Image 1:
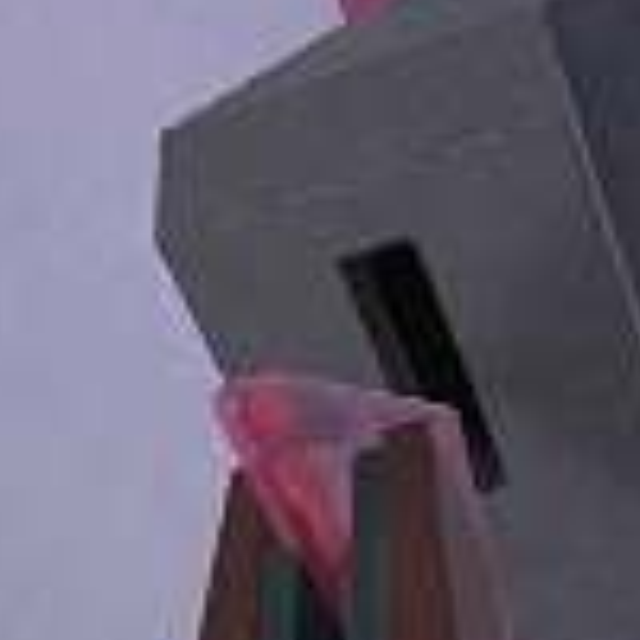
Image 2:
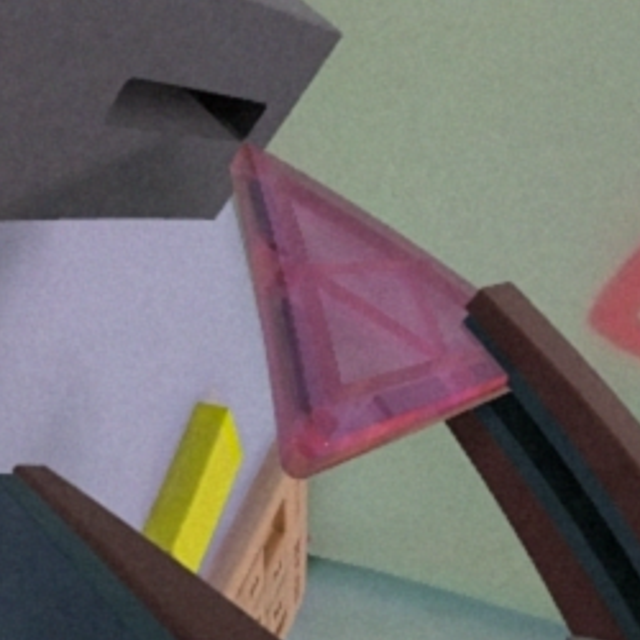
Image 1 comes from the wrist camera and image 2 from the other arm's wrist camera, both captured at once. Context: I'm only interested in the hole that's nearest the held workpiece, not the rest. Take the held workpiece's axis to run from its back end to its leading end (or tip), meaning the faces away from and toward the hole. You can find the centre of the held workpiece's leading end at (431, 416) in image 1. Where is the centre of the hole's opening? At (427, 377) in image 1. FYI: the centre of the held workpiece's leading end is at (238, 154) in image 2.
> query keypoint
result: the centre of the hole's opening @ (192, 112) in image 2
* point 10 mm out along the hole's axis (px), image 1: (433, 431)
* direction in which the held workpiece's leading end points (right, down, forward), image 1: [0.09, -0.66, 0.74]
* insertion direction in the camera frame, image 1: [0.03, -0.65, 0.76]
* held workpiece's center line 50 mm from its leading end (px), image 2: (460, 386)
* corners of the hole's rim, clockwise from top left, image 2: (128, 76), (269, 104), (242, 143), (100, 125)
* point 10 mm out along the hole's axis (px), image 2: (232, 151)
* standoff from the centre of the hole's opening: 10 mm
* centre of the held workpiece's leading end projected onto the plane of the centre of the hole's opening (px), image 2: (198, 116)
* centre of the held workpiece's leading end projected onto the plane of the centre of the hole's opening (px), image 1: (425, 362)
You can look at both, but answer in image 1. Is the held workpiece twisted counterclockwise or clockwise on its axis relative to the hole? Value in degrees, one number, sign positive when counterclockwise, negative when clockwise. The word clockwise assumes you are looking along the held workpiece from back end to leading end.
1
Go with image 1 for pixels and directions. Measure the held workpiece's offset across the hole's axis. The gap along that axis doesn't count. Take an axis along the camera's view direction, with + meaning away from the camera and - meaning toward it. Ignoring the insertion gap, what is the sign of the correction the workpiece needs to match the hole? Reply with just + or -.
+
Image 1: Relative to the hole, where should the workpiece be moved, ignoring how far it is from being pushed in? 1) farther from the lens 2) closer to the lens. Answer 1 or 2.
1
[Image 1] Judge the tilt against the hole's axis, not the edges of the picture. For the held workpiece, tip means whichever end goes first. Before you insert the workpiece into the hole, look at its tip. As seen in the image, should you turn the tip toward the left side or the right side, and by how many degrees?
The left side, 3 degrees
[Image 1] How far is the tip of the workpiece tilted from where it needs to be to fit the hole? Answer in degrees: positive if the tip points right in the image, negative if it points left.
+3°
